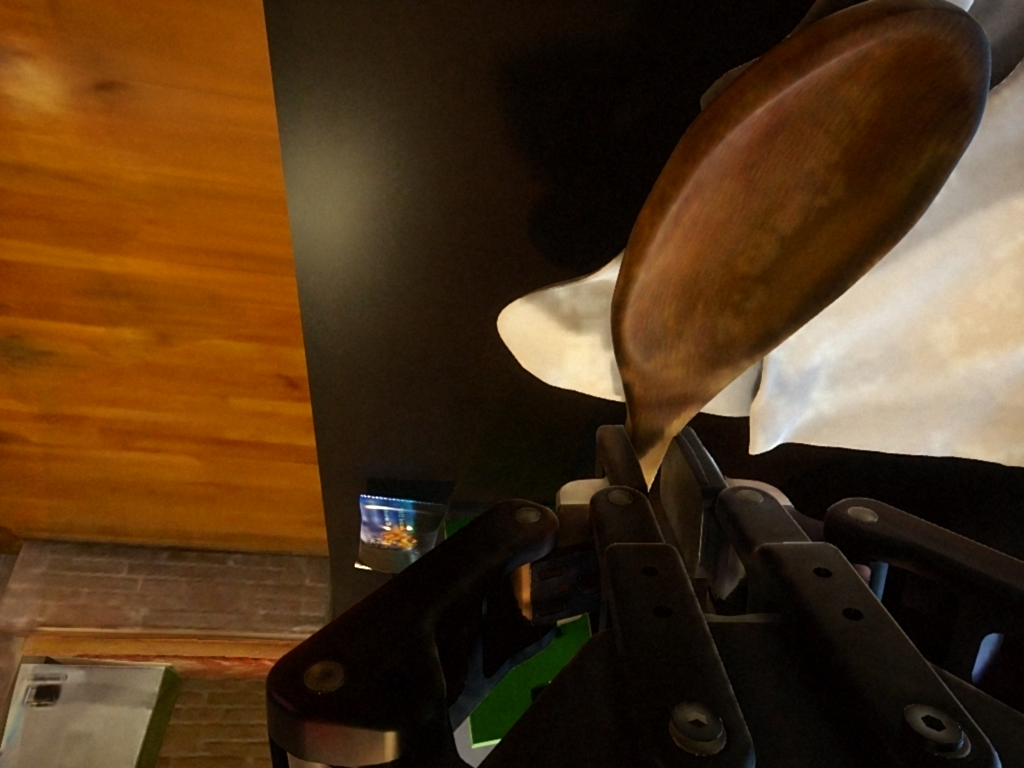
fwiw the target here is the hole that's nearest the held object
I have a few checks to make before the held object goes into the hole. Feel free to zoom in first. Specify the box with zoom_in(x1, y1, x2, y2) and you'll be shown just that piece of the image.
zoom_in(490, 580, 610, 700)
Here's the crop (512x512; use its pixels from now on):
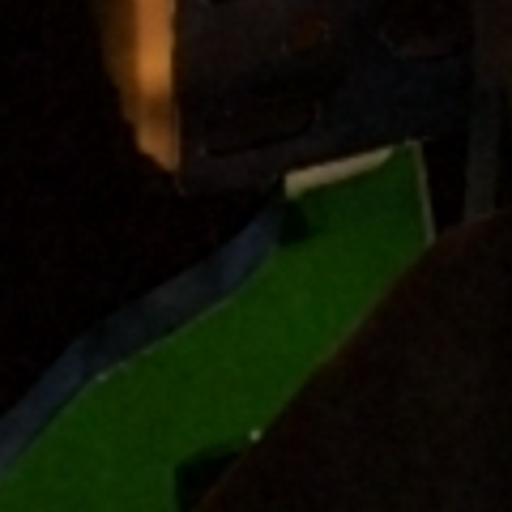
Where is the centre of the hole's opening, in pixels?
(226, 214)
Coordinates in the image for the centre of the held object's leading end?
(288, 161)
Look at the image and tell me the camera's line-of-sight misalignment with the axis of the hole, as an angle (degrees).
13°
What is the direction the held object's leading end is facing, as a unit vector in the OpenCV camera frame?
[-0.06, 0.53, 0.84]
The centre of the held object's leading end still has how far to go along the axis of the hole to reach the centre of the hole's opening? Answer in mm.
Can't tell exactly from nearly end-on: about 0 to 21 mm. A look from the side would help.
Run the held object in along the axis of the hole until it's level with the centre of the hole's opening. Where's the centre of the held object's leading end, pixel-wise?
(282, 171)
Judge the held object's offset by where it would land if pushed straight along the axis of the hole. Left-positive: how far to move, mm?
7 mm
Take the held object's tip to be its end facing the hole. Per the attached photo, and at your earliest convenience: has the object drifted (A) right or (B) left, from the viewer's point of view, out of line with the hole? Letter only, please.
A
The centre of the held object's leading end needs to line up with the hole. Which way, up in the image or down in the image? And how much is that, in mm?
down, 5 mm
